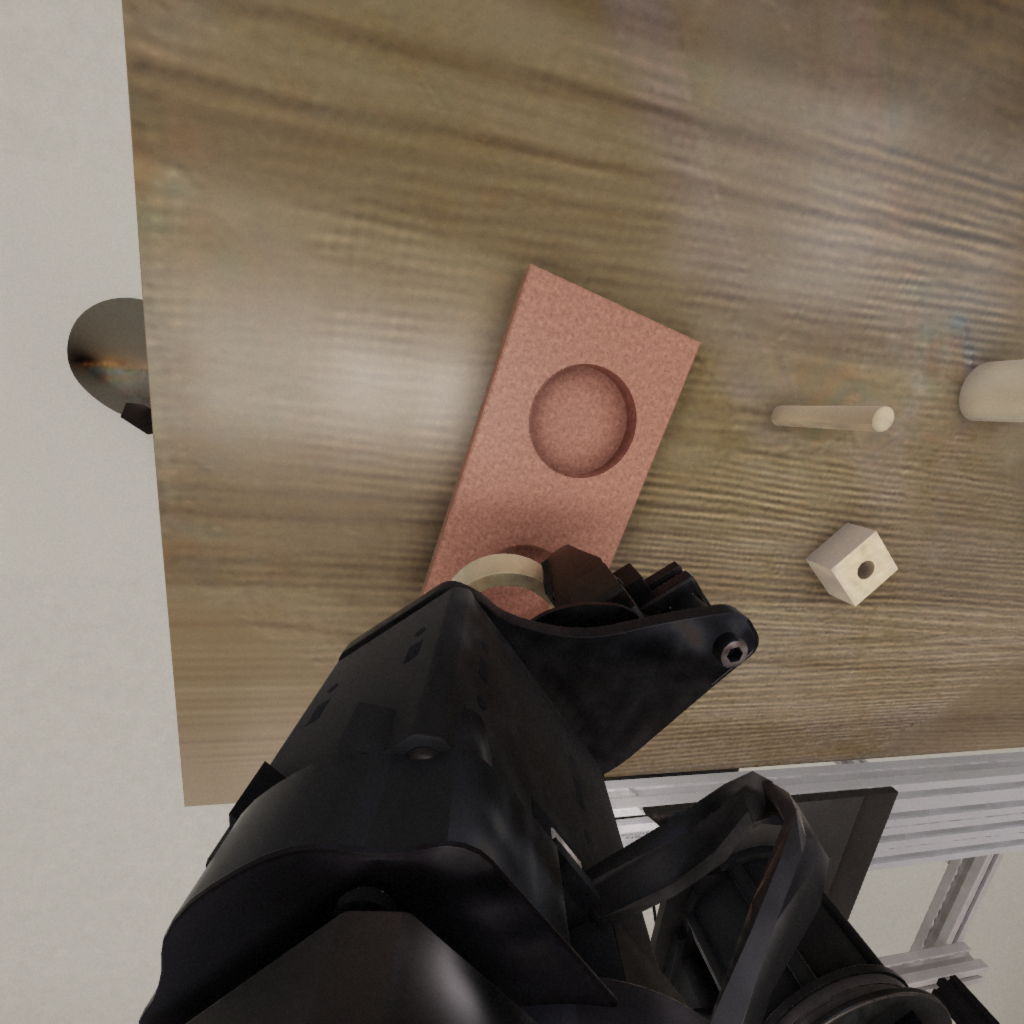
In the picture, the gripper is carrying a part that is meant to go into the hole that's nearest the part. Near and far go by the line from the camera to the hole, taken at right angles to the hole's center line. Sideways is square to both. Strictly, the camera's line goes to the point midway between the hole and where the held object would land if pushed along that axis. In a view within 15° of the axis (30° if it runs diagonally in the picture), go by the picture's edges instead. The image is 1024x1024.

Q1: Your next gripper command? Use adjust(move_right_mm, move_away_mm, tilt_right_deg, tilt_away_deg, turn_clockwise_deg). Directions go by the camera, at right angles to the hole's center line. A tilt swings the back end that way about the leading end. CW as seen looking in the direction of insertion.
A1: adjust(8.0, 15.6, 7, 0, 0)
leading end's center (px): [503, 607]
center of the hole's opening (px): [520, 594]
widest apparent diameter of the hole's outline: 104 px
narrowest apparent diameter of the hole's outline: 93 px
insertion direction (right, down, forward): [-0.18, -0.25, 0.95]
